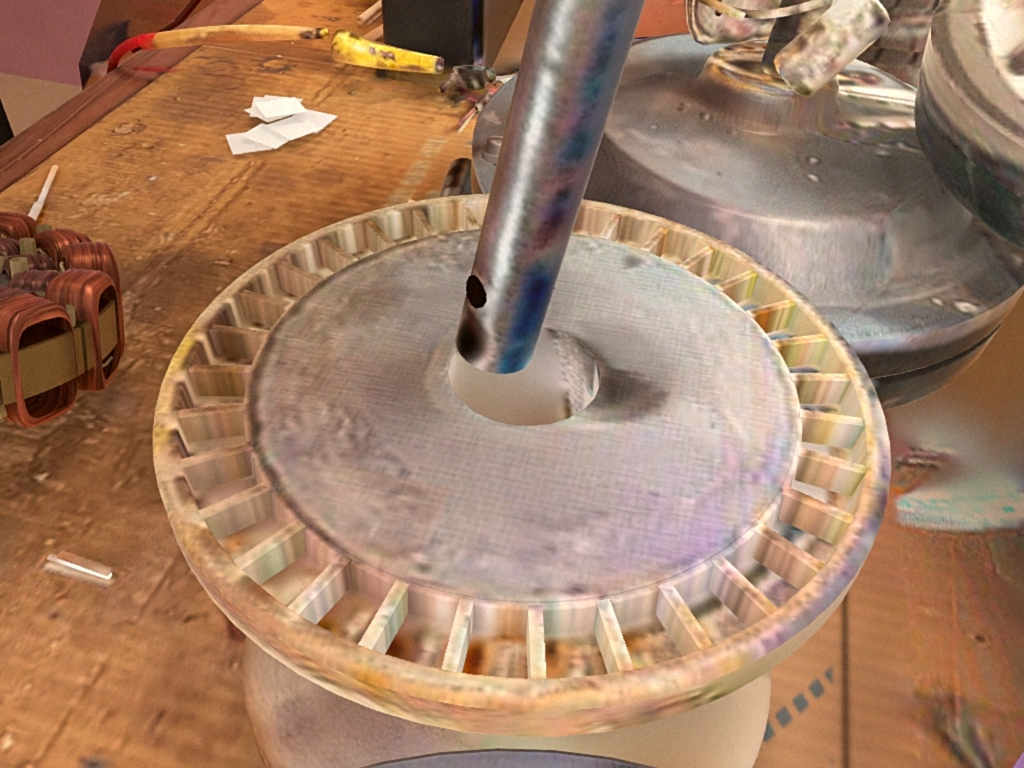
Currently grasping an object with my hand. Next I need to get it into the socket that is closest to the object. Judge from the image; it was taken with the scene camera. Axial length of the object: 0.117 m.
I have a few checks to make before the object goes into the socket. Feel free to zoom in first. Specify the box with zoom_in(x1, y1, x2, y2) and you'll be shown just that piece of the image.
zoom_in(220, 60, 660, 500)
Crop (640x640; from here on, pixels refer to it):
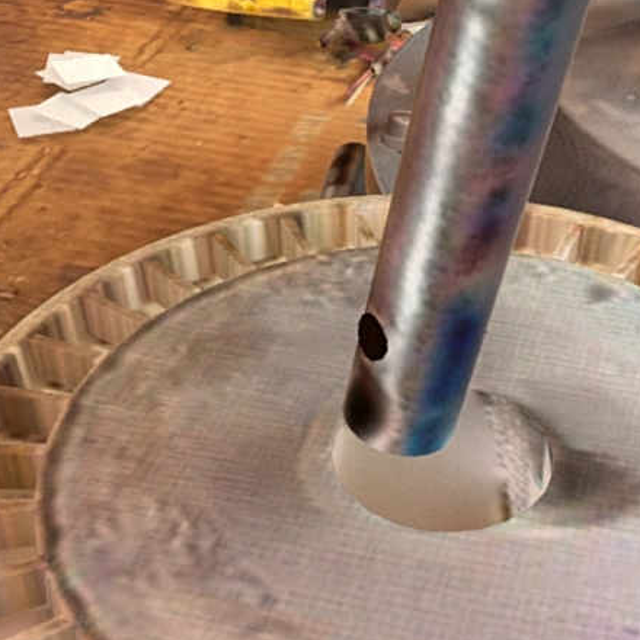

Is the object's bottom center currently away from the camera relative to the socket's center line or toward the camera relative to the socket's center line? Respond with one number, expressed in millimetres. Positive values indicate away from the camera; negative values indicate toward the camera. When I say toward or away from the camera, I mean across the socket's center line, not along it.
1.2

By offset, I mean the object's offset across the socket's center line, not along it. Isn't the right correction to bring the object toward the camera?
Yes

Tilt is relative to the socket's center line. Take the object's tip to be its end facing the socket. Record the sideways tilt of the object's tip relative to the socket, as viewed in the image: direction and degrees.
Left, 11°

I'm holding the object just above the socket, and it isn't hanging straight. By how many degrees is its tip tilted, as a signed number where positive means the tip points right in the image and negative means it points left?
-11°

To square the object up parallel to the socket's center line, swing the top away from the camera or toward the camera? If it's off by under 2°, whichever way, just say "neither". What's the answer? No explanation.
neither
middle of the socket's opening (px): (443, 454)
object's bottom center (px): (398, 419)
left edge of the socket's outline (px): (331, 449)
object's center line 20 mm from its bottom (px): (435, 285)
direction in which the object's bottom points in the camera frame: [-0.22, 0.72, 0.66]
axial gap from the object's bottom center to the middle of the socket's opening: 4.2 mm
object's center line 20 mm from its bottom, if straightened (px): (402, 281)
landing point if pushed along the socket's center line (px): (397, 445)
